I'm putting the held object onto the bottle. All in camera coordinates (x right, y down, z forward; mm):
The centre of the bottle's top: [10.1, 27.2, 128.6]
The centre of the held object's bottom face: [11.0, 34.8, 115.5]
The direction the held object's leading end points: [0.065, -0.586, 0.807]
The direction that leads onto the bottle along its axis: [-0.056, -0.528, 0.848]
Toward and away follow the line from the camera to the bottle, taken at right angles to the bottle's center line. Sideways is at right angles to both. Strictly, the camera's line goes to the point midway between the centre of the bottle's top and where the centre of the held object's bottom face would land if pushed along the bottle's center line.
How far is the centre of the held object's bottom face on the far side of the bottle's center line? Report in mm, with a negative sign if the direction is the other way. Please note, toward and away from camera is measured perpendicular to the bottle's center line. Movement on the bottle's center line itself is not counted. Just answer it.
-0.5

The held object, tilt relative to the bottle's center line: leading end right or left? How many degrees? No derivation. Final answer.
8 deg right

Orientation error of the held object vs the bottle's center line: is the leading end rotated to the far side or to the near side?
near side
